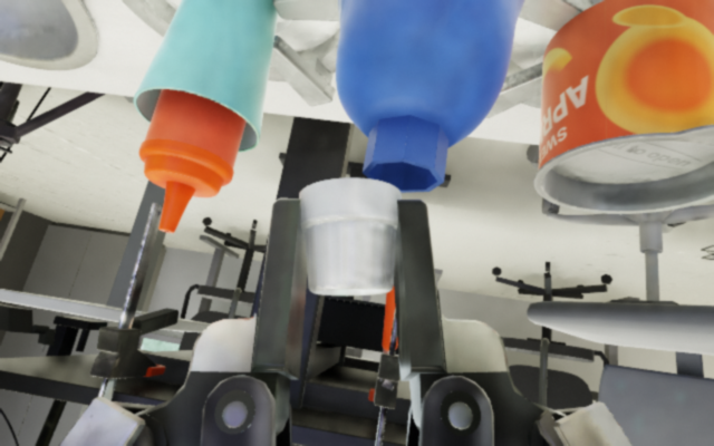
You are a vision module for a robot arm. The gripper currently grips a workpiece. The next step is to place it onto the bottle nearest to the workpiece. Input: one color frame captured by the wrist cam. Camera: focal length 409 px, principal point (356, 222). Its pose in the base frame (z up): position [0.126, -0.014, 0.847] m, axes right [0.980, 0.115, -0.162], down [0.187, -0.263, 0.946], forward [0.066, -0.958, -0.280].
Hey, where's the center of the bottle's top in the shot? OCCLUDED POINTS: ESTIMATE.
(402, 177)
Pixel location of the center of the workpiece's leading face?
(350, 195)
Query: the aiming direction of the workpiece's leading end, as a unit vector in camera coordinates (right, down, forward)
[-0.01, -0.96, 0.26]
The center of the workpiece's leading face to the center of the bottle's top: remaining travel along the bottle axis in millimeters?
5.8 mm
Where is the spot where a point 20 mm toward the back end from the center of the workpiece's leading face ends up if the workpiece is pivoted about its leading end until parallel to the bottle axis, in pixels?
(335, 275)
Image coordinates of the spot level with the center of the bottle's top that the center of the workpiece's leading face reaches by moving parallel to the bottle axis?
(354, 173)
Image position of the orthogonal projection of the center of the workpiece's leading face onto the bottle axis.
(399, 199)
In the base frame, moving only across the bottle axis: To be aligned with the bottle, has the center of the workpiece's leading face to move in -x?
no
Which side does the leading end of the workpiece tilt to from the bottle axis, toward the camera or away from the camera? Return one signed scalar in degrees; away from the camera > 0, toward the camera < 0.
-1
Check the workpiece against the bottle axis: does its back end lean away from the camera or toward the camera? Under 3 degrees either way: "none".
none
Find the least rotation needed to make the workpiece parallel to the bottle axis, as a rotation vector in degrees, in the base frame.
[0, -10, 0]
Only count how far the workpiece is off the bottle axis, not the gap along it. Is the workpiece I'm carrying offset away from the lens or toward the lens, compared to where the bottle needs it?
It's offset away from the lens.
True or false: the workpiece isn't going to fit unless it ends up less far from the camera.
True
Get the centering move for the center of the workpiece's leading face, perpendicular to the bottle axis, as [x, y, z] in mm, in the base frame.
[11.6, 3.2, 0.0]
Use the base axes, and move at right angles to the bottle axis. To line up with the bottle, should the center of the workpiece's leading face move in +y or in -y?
+y
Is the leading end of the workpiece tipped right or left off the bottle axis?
left
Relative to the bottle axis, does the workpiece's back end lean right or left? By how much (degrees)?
right, 10 degrees
